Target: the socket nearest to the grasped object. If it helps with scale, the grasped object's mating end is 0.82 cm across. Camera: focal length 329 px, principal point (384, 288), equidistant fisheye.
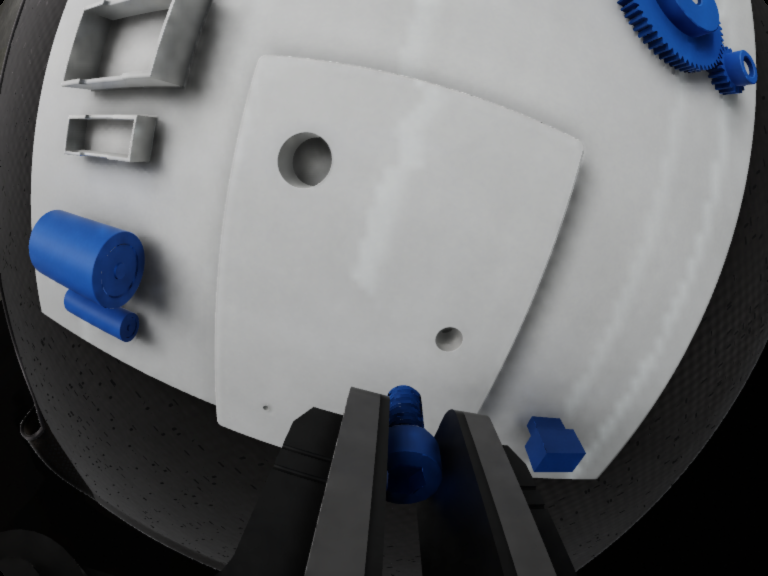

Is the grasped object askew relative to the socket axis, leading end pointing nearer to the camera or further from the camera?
further
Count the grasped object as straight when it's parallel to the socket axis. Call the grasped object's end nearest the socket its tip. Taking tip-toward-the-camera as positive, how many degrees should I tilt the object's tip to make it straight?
9 degrees
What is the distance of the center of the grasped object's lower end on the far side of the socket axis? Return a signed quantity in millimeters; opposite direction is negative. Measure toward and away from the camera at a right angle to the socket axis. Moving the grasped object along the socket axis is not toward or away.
-3.9
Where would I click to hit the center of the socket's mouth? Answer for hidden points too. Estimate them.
(449, 339)
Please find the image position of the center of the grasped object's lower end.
(404, 399)
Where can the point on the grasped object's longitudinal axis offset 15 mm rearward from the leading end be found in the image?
(404, 435)
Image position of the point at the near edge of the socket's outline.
(448, 327)
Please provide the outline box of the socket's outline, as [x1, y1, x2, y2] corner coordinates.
[435, 327, 462, 351]
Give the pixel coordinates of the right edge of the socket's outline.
(462, 338)
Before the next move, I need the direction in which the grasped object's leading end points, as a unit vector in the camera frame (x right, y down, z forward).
[0.05, -0.17, 0.98]
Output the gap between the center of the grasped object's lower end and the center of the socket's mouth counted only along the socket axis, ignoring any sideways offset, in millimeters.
33.7
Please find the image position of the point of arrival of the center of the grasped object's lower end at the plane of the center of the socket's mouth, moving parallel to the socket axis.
(405, 334)
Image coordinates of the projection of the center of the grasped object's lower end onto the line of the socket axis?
(463, 405)
